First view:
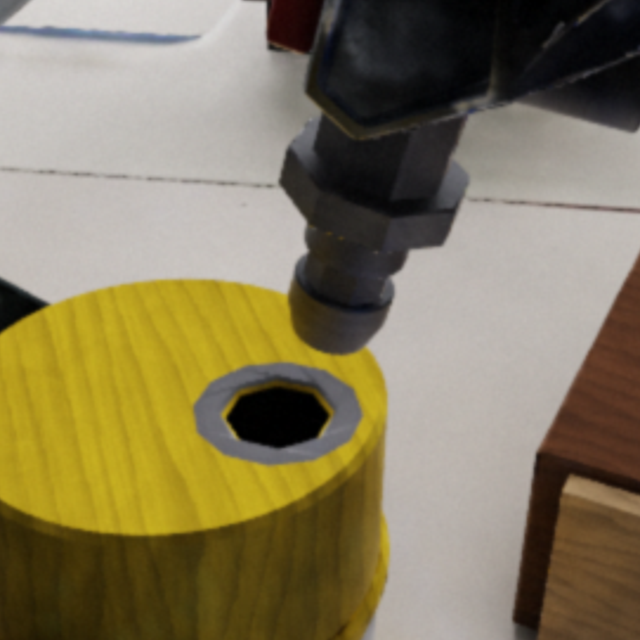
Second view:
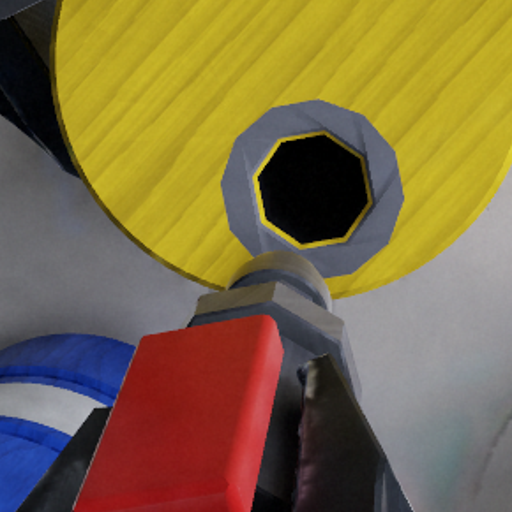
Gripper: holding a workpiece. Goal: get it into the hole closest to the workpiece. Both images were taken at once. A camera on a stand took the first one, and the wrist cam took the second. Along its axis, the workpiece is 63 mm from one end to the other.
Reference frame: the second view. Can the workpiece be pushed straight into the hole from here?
No. Swing the workpiece's tail end 14 degrees up in the image, pivoting on its leading end. Move the workpiece 2 mm right and 9 mm up in the image. Then slide it straight in.
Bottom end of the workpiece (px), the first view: (329, 330)
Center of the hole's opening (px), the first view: (278, 410)
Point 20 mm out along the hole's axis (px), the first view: (276, 280)
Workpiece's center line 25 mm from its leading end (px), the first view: (383, 153)
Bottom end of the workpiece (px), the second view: (281, 288)
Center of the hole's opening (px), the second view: (312, 190)
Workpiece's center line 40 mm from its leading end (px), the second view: (235, 485)
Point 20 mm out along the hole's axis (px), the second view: (293, 217)
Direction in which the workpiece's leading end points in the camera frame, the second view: [0.09, -0.29, 0.95]
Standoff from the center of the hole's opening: 17 mm
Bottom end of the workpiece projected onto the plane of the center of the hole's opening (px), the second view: (297, 260)
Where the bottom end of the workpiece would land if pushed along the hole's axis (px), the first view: (327, 439)

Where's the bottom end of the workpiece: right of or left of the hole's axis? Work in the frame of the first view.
Right

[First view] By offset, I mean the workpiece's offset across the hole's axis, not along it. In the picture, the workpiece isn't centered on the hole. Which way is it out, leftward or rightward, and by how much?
Rightward, 6 mm
